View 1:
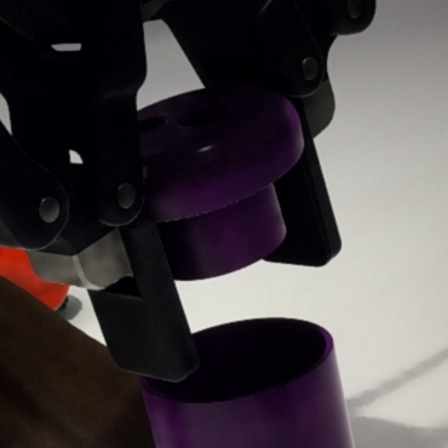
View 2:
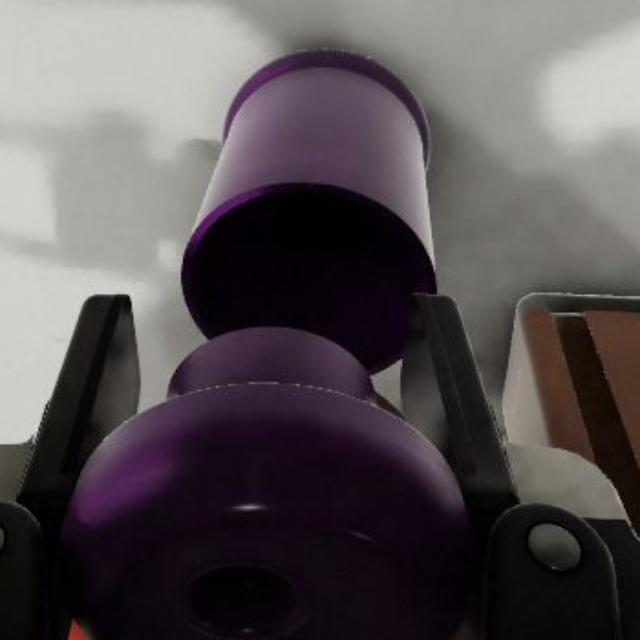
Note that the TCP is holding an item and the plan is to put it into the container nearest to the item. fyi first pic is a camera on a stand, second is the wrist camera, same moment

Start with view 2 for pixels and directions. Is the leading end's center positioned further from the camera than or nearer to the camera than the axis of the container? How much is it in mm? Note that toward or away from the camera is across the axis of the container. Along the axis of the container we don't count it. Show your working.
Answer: View 2: leading end at (271, 407), container at (306, 292)
View 1: leading end at (218, 247), container at (234, 358)
Let g be the gap along the axis, d the offset away from view 2's camera, and s the offset to the right in view 2
s ≈ -2.8 mm
In view 2 it looks 16.2 mm out along the axis: 0.63 g + 0.77 d + 0.01 s = 16.2
In view 1 it looks 23.8 mm out along the axis: 0.92 g + 0.31 d - 0.24 s = 23.8
Solving: g = 24.9 mm, d = 0.7 mm
=> 0.7 mm further
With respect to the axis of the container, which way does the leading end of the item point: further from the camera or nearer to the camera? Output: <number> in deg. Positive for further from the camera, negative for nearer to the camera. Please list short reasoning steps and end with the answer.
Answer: Leading end at (271, 407)
30 mm back along its center line: (265, 629)
If it were straight, that would be at (236, 628)
The difference has a component of 2.8 px nearer to the camera
At about 5.37 px/mm, that's 2.8 / 5.37 = 0.5 mm
Its tail end leans asin(0.5 / 30) = 1° that way, so its leading end points further from the camera
=> 1
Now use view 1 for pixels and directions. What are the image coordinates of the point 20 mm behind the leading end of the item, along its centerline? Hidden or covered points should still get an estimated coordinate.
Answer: (193, 163)
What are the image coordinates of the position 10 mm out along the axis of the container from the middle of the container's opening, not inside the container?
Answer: (225, 316)
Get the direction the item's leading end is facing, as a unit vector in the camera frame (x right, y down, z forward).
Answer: [0.34, 0.86, 0.39]
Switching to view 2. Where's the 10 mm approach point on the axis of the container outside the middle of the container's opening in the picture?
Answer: (301, 333)
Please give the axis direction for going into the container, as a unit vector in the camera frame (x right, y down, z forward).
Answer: [0.12, -0.49, 0.86]
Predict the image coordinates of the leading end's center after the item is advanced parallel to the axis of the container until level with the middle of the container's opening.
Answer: (289, 292)
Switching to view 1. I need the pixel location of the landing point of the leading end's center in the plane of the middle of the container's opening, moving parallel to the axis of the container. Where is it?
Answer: (242, 352)
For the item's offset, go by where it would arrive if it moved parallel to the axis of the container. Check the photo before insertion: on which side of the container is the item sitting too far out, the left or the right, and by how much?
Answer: The right, 1.9 mm
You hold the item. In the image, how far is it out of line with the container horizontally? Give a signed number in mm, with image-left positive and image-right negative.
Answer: -1.9 mm
